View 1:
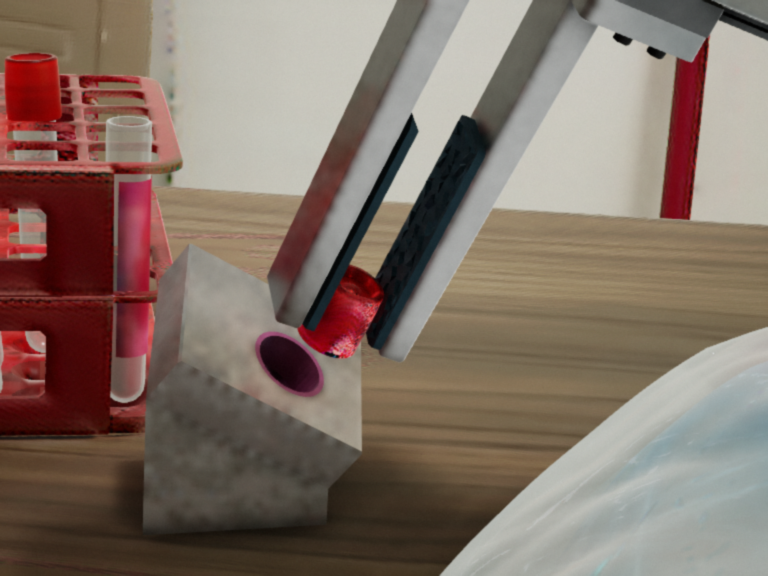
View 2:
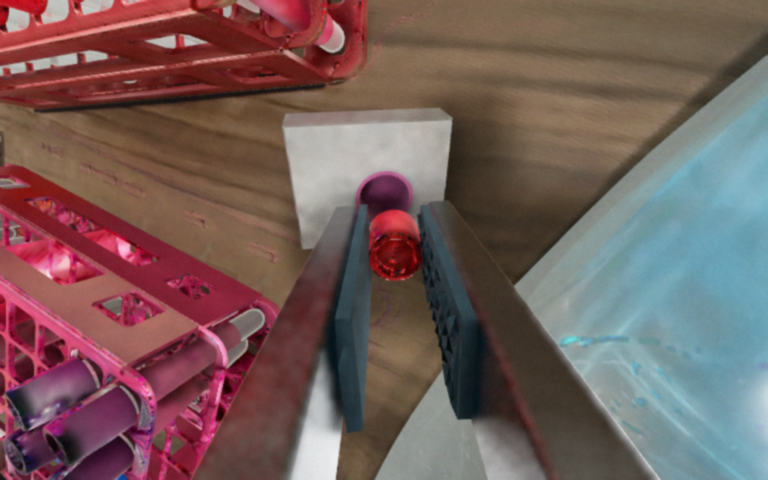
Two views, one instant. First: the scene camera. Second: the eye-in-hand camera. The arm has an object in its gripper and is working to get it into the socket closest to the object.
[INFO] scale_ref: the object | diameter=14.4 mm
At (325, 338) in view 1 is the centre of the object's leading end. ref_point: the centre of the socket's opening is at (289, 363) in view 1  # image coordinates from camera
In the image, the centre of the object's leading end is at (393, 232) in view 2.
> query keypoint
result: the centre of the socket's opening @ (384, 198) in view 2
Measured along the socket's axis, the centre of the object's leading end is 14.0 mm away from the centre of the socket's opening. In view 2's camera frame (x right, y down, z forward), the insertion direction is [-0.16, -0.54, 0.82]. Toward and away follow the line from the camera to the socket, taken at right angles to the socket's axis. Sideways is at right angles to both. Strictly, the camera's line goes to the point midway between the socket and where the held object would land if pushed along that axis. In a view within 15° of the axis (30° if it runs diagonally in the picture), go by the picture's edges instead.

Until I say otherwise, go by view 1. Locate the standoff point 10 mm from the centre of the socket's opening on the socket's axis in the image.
(314, 336)

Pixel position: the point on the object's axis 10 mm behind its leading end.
(344, 303)

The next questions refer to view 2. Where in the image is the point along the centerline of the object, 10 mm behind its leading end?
(394, 247)

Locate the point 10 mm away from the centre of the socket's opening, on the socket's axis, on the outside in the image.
(390, 213)

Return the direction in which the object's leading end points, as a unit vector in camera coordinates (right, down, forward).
[-0.01, -0.43, 0.90]

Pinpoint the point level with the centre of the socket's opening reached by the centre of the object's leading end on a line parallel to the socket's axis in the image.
(385, 209)

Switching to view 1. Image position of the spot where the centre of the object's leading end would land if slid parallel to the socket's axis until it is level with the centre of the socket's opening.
(290, 376)

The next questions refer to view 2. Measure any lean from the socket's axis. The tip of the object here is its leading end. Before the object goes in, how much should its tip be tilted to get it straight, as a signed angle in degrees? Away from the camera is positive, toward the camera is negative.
-10°

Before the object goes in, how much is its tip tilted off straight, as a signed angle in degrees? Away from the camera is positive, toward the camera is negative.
+10°

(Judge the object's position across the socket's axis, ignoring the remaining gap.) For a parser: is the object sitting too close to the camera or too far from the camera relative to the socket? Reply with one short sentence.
It is too far from the camera.

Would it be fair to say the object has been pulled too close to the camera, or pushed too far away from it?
pushed

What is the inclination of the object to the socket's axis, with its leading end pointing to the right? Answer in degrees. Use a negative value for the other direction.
6

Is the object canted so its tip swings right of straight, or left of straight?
Right
